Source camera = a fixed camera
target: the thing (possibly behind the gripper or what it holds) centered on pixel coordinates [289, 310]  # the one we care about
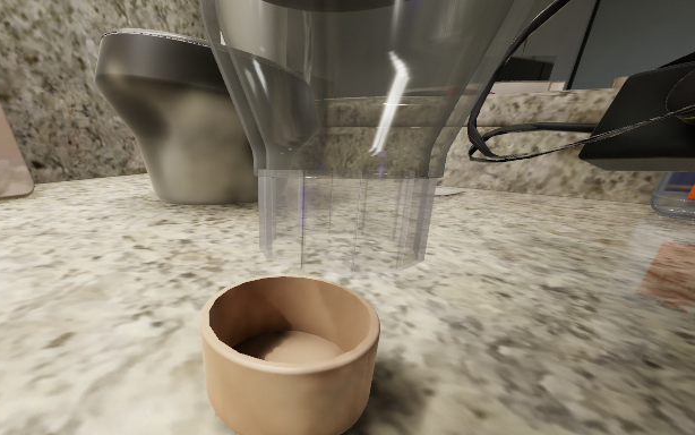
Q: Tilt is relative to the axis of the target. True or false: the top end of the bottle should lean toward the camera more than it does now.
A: True

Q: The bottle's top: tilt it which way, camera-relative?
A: Toward the camera.

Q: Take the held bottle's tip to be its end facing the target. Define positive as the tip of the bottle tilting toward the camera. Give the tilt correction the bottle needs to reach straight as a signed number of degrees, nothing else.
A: -5

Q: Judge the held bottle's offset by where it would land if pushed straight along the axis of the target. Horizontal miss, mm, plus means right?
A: 11.7 mm

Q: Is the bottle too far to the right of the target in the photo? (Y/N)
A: Y

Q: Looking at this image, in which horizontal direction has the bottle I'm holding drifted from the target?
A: To the right.

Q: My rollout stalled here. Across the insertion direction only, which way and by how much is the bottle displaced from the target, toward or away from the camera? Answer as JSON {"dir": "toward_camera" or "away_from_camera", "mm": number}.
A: {"dir": "away_from_camera", "mm": 6.1}

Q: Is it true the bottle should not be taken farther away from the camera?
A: Yes
